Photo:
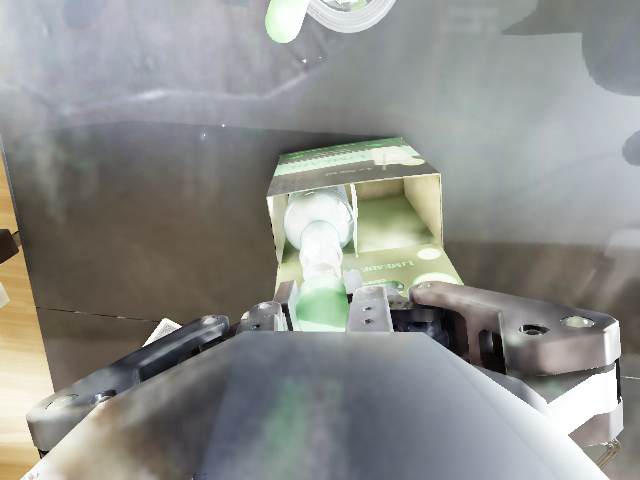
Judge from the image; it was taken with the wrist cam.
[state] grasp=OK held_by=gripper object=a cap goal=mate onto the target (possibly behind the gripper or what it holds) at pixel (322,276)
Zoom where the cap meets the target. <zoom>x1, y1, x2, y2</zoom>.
<zoom>260, 220, 380, 340</zoom>
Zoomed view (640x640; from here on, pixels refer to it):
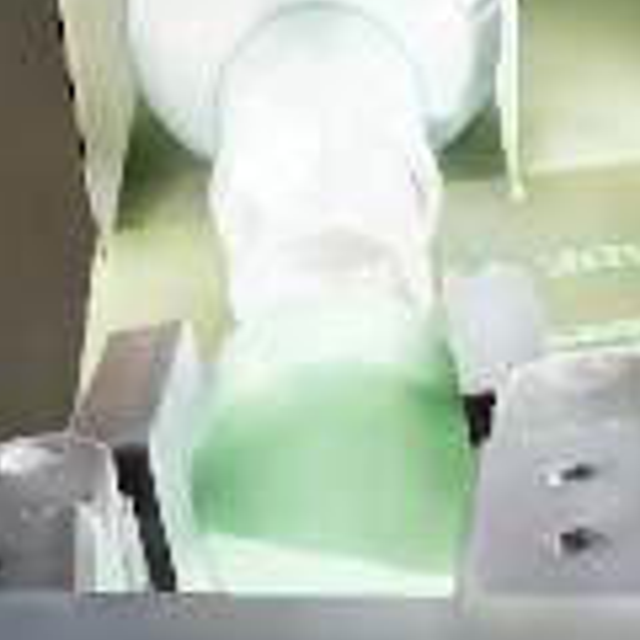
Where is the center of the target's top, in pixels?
(331, 301)
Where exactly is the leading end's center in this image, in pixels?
(336, 417)
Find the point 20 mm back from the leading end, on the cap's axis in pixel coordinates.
(338, 498)
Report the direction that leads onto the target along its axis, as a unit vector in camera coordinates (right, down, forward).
[-0.03, -0.46, 0.89]
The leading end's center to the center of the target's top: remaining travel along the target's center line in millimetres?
19.1 mm
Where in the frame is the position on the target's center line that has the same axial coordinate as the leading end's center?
(337, 416)
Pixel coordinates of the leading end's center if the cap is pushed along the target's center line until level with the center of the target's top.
(330, 302)
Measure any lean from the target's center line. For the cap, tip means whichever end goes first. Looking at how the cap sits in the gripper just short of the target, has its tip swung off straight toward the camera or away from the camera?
Its tip has swung 18° away from the camera.
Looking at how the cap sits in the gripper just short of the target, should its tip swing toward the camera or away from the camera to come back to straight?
Its tip should swing 18° toward the camera.
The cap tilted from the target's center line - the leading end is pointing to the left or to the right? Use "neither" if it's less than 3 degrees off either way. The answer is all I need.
neither
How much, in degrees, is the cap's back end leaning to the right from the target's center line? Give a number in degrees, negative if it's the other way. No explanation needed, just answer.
-1
